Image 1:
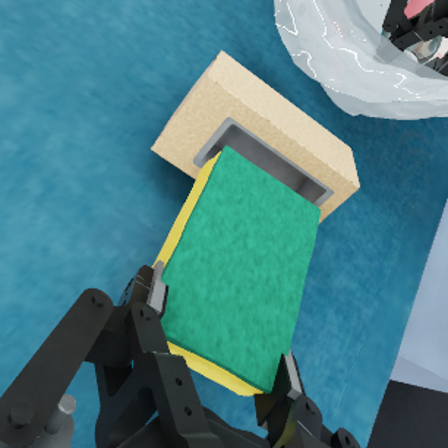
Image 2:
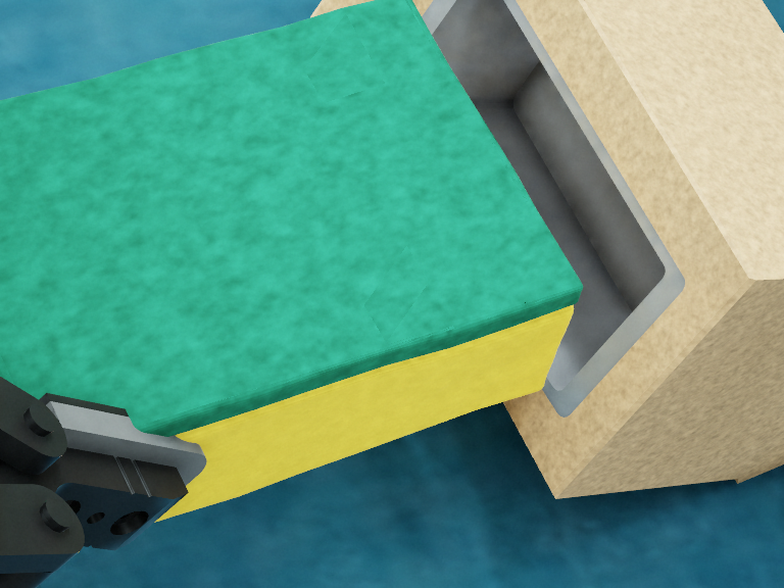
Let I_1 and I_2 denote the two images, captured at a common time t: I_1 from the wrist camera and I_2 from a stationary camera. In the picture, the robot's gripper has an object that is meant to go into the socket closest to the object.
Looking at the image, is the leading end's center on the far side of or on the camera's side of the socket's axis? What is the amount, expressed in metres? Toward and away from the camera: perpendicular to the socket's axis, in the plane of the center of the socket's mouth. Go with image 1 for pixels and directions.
Far side, 0.002 m
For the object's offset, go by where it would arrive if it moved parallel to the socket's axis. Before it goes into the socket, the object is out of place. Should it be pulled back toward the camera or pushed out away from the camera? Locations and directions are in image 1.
Pulled back
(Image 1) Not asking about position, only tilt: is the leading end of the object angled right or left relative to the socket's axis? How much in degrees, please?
Right, 10°
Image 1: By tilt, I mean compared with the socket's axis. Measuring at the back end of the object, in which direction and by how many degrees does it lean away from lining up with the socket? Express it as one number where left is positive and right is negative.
+10°
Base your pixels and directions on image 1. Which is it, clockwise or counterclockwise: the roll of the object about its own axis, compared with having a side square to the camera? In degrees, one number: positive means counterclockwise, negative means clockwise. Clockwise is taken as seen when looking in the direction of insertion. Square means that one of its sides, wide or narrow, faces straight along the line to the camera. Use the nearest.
-22
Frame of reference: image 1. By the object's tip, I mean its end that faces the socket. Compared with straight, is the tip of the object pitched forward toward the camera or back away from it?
The tip is pitched forward toward the camera.
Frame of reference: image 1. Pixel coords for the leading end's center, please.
[260, 187]
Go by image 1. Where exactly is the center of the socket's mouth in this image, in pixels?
[262, 177]
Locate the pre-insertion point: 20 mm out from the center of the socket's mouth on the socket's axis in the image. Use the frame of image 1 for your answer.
[259, 196]
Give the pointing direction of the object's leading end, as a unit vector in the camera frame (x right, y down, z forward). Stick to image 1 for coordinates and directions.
[0.32, -0.67, 0.67]
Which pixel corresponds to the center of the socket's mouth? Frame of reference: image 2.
[518, 180]
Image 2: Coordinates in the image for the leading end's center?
[480, 188]
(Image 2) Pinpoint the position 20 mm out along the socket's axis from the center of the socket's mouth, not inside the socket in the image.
[434, 180]
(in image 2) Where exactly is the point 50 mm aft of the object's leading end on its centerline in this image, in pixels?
[226, 264]
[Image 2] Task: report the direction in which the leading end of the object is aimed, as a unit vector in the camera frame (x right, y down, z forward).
[0.89, -0.28, 0.37]
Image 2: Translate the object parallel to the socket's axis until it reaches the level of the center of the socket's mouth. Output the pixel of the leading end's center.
[514, 188]
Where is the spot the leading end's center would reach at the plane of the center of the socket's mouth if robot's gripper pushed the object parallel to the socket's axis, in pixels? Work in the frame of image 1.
[261, 179]
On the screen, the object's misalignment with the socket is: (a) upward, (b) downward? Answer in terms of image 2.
(b) downward
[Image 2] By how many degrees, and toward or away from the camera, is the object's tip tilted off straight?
17 degrees, toward the camera.
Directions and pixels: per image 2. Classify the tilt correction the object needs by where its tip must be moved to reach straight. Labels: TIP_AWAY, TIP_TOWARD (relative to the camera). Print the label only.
TIP_AWAY
